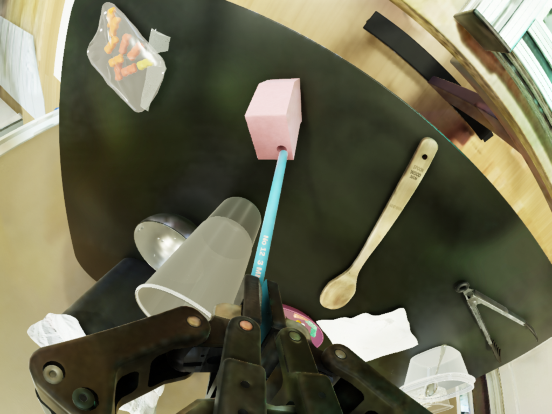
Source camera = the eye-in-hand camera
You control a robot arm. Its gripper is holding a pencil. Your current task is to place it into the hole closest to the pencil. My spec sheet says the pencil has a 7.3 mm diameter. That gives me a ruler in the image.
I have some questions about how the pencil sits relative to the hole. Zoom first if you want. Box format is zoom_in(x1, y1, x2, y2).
zoom_in(250, 110, 350, 210)
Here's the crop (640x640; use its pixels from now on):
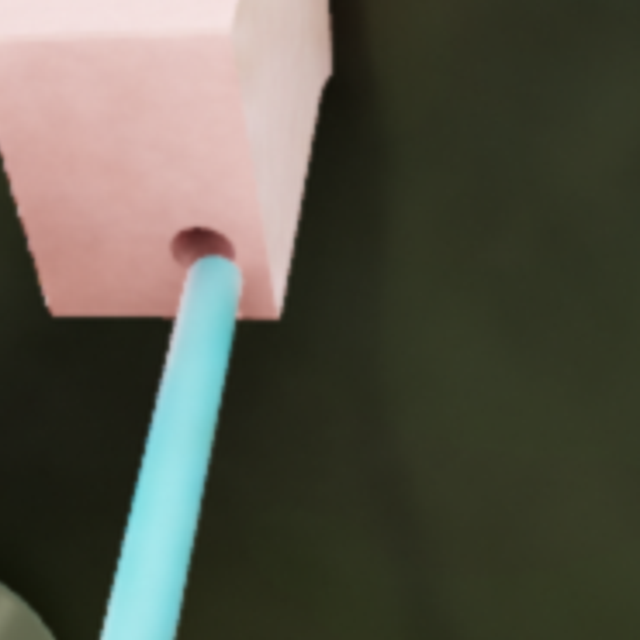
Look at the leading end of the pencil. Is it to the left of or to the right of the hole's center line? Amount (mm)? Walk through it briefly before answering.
Leading end at (215, 274), hole at (202, 251)
Gap along the axis ≈ 4.3 mm
Pushed straight in, it lands at (220, 252)
Its miss has a component of 18.1 px right
Scale that way ≈ 7.6 px/mm
Offset = 18.1 / 7.6 = 2.4 mm
Final answer: Right, 2.4 mm
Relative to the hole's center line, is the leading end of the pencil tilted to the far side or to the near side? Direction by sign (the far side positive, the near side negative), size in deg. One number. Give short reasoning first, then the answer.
Leading end at (215, 274)
50 mm back along its center line: (158, 541)
If it were straight, that would be at (146, 588)
The difference has a component of 42.4 px to the near side
At about 5.06 px/mm, that's 42.4 / 5.06 = 8.4 mm
Its rear end leans asin(8.4 / 50) = 10° that way, so its leading end points to the far side
Final answer: 10
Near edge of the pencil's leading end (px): (221, 252)
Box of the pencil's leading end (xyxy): [188, 252, 243, 297]
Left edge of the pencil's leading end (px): (188, 268)
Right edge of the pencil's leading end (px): (243, 281)
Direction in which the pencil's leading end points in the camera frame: [0.15, -0.73, 0.67]
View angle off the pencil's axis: 36 deg
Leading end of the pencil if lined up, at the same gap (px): (197, 273)
